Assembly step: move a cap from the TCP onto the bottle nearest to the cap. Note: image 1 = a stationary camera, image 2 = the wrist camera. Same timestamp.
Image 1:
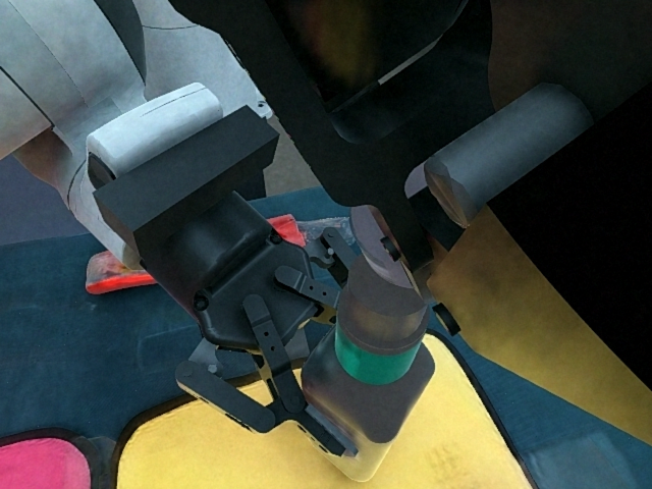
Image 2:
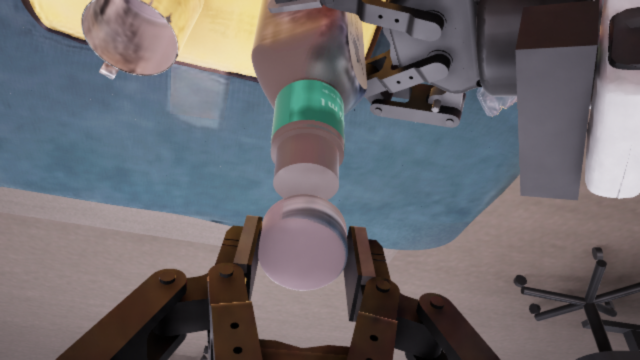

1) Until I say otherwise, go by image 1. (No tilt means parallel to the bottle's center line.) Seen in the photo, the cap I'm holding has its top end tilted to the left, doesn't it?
Yes
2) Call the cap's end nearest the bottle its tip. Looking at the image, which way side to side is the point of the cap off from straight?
Right
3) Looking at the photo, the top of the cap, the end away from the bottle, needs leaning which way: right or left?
right
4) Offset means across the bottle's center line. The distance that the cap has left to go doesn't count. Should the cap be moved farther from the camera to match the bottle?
No
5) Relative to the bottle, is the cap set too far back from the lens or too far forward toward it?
Too far back from the lens, 6.3 mm.
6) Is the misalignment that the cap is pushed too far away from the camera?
Yes
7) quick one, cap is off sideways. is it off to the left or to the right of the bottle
to the right
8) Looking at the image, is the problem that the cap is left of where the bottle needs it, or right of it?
It's right of it.
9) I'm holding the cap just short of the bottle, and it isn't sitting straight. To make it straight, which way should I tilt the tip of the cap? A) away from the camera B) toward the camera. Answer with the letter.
B
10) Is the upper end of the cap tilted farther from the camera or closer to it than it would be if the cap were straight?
closer
